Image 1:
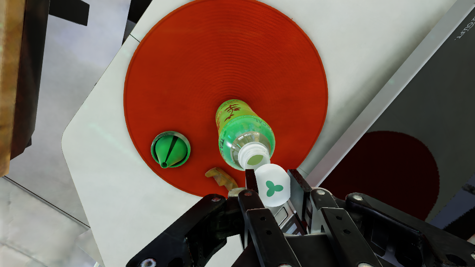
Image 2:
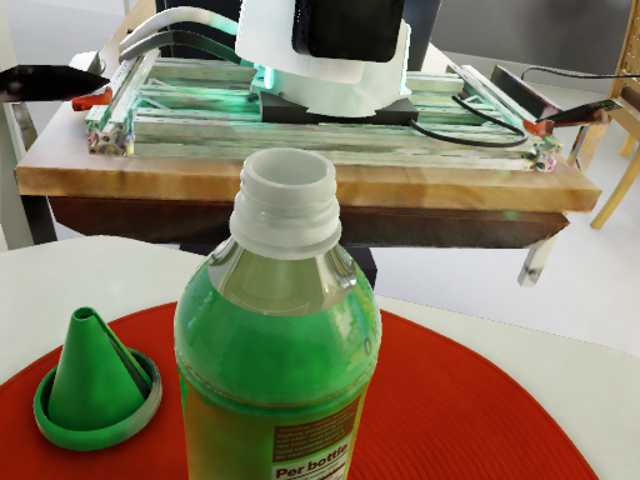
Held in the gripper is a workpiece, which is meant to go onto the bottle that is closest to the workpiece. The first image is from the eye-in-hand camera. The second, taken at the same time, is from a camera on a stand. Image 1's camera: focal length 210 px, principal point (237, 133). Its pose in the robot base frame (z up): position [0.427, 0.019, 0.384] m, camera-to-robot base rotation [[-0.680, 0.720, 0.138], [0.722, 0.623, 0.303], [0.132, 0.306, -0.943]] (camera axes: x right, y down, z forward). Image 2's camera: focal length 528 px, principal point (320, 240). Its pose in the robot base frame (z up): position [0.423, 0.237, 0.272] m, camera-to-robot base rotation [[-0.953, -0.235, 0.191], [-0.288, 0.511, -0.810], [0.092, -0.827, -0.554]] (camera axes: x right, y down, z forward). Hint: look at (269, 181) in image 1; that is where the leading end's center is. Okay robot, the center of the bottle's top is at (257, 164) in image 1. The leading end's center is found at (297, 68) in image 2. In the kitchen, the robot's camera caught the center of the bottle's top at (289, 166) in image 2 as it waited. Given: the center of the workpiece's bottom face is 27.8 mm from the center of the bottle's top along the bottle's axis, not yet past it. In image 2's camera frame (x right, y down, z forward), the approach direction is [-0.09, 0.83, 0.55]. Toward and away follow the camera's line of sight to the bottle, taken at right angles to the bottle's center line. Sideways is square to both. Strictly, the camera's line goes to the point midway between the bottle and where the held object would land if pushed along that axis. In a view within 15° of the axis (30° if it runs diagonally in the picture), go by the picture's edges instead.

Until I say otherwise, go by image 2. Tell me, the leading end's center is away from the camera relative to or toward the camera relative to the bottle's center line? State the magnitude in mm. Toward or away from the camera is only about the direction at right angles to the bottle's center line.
toward, 4 mm

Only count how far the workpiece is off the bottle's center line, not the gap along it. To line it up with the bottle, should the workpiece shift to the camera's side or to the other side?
the other side

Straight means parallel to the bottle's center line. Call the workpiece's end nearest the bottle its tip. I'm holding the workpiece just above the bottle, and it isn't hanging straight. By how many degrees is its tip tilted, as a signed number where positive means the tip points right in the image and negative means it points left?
-8°

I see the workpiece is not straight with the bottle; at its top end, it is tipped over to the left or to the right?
It is tipped to the right.

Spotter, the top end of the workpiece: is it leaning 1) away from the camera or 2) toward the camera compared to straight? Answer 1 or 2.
1
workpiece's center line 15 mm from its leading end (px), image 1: (273, 187)
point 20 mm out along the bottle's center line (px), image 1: (262, 175)
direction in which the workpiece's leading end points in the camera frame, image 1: [-0.02, -0.11, 0.99]
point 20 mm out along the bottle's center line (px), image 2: (294, 94)
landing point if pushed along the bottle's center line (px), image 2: (290, 173)
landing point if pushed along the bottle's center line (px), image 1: (261, 166)

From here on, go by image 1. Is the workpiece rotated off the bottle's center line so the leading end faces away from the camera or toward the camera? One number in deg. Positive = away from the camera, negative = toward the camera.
13
